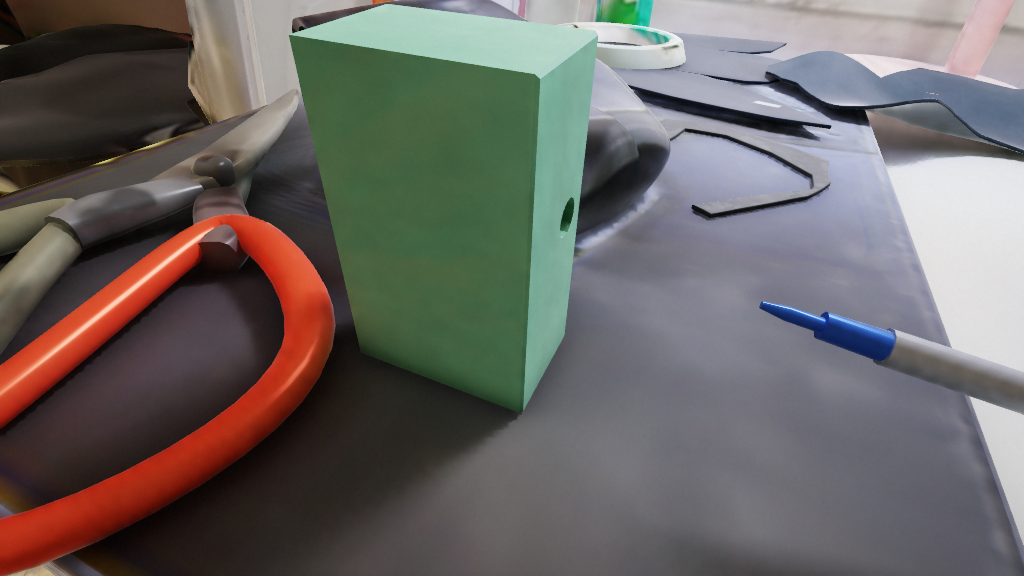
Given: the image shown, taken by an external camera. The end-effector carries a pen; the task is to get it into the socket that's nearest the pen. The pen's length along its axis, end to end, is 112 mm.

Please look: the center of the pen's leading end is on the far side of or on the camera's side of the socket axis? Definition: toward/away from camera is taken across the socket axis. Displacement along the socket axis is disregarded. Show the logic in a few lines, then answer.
Leading end at x=760, y=304, socket at x=567, y=217
Gap along the axis ≈ 33.6 mm
Pushed straight in, it lands at x=555, y=249
Its miss has a component of 3.0 px towards the camera
Scale that way ≈ 1.45 px/mm
Offset = 3.0 / 1.45 = 2.1 mm
=> camera's side
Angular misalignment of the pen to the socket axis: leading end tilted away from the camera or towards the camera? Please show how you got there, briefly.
Leading end at x=760, y=304
30 mm back along its center line: x=971, y=375
If it were straight, that would be at x=994, y=367
The difference has a component of 15.4 px away from the camera
At about 3.86 px/mm, that's 15.4 / 3.86 = 4.0 mm
Its tail end leans asin(4.0 / 30) = 8° that way, so its leading end points towards the camera
=> towards
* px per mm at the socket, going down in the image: 5.8
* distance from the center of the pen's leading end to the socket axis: 6.2 mm
